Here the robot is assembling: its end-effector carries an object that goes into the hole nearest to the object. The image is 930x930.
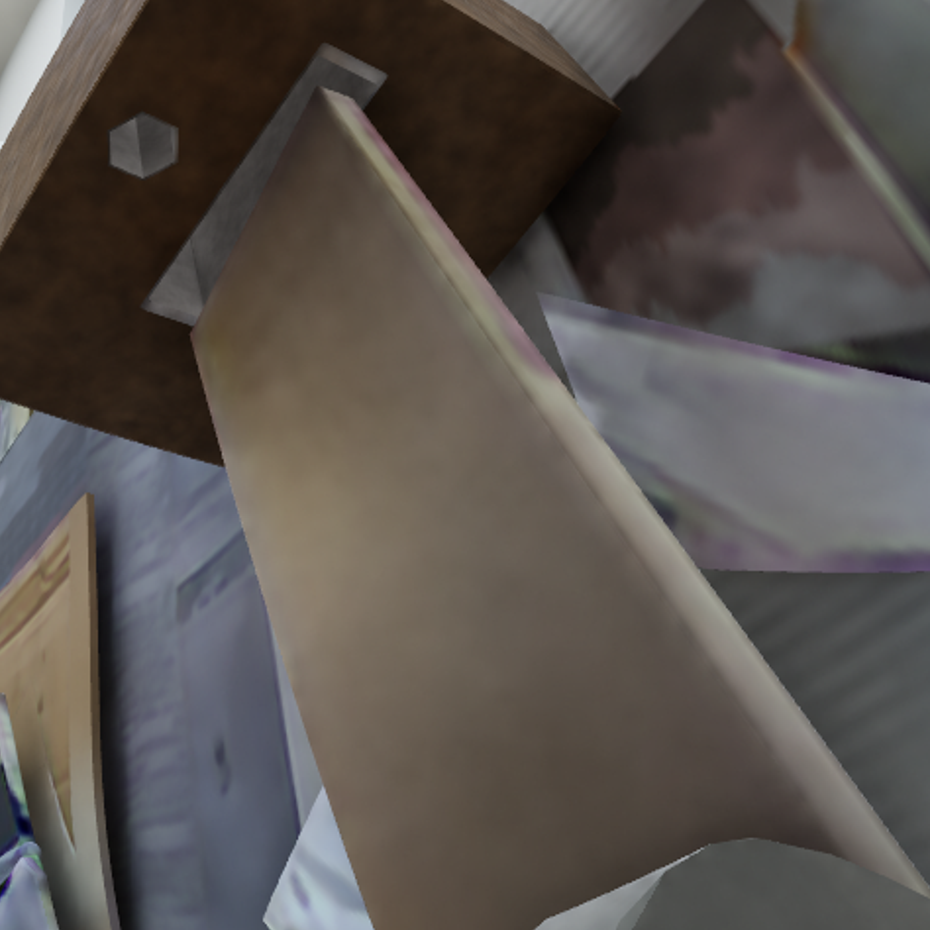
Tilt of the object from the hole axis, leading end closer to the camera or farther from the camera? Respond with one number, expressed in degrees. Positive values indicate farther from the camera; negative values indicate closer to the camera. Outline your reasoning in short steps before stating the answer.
If it were straight, the object would be seen about 37° from end-on
It's seen about 32° from end-on
Its back end leans 37 - 32 = 5° closer to the camera, so its leading end points farther from the camera
So: 5

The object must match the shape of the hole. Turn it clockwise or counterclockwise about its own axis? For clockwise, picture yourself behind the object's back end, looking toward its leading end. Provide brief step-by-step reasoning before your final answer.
Across its leading end, its midline runs from (206, 333) to (335, 90)
Matched to the hole, that would run from (195, 330) to (346, 95)
So it's rolled about 5° counterclockwise
So: Clockwise

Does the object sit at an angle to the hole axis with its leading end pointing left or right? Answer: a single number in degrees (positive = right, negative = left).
-4

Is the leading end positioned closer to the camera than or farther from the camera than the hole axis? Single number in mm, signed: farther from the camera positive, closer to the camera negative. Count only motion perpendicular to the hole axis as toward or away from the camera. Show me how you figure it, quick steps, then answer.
Leading end at (267, 218), hole at (257, 197)
Gap along the axis ≈ 2.9 mm
Pushed straight in, it lands at (263, 207)
Its miss has a component of 11.4 px farther from the camera
Scale that way ≈ 5.33 px/mm
Offset = 11.4 / 5.33 = 2.1 mm
So: 2.1

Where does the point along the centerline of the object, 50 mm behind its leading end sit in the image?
(365, 436)
